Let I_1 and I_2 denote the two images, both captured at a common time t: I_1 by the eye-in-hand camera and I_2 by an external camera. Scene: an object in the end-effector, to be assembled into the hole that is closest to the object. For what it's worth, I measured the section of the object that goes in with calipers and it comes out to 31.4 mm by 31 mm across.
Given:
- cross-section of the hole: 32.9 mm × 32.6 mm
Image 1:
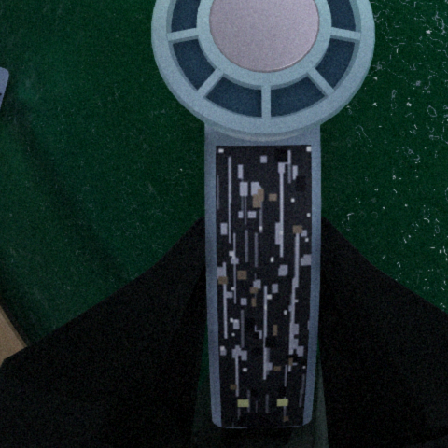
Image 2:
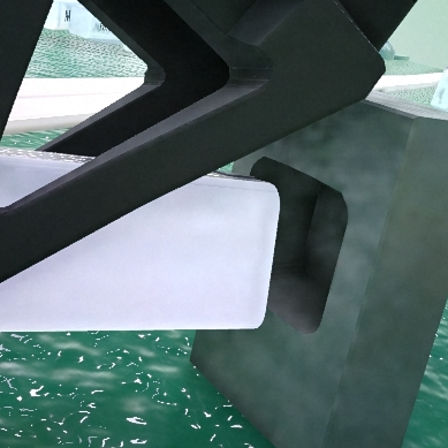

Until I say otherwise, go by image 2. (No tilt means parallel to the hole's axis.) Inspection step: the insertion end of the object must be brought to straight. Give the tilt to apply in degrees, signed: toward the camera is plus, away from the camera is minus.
-12°
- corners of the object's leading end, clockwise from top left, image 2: [220, 168], [283, 183], [263, 334], [204, 294]

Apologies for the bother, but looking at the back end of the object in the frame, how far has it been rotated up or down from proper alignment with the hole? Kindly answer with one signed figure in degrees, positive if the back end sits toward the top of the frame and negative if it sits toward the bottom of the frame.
+5°

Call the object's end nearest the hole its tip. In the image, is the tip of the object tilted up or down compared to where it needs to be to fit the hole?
down
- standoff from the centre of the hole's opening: 7 mm
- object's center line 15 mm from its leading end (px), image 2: [176, 240]

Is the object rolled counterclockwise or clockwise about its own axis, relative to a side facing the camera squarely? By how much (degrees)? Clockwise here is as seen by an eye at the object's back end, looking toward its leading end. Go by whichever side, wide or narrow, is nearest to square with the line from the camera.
10 deg clockwise
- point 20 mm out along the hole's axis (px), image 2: [209, 244]
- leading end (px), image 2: [240, 244]
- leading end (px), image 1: [261, 401]
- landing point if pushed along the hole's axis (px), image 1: [265, 415]
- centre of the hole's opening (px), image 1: [246, 421]
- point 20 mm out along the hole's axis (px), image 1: [233, 378]

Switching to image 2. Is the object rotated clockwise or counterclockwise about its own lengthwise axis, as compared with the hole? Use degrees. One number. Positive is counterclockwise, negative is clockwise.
11

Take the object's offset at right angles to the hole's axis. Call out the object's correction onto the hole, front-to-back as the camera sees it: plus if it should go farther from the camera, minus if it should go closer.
-7 mm
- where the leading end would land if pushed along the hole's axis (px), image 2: [263, 243]
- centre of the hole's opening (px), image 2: [283, 241]

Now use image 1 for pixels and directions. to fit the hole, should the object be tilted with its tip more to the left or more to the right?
right
